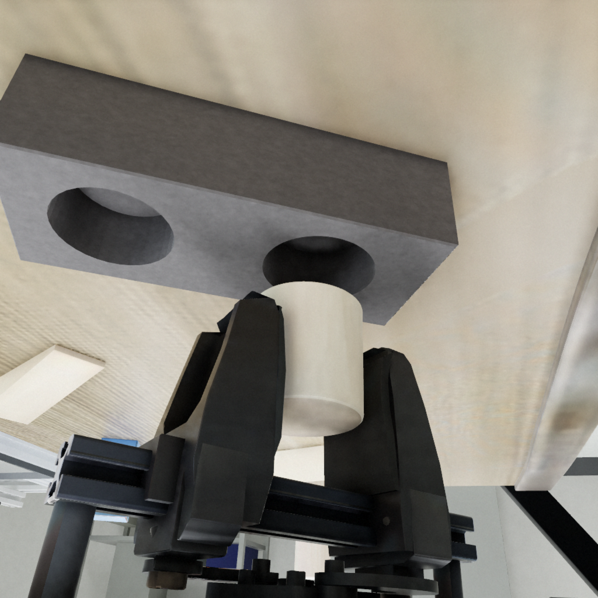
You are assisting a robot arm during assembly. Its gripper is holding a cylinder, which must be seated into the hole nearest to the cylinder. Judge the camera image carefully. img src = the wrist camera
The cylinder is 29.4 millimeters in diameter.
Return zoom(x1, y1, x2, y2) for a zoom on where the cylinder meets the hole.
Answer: zoom(130, 170, 450, 490)
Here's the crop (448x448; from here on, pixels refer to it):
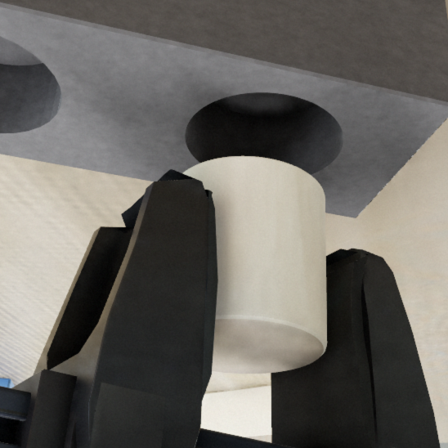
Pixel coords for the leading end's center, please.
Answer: [248, 197]
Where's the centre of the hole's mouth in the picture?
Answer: [263, 141]
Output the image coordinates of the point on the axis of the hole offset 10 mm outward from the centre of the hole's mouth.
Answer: [262, 183]
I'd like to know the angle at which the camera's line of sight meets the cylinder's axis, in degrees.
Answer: 60°
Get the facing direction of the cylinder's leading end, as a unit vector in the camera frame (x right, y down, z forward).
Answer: [0.05, -0.85, 0.52]
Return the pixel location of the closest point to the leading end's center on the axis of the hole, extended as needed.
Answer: [261, 201]
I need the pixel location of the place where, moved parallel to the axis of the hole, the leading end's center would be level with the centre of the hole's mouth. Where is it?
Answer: [250, 136]
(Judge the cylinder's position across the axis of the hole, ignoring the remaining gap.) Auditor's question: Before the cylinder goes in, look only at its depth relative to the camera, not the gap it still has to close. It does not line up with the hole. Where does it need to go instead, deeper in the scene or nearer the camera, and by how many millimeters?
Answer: Deeper in the scene, 1.6 mm
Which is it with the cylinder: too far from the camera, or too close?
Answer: Too close to the camera, 1.6 mm.
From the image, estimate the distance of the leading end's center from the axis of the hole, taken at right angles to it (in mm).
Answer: 3.1 mm
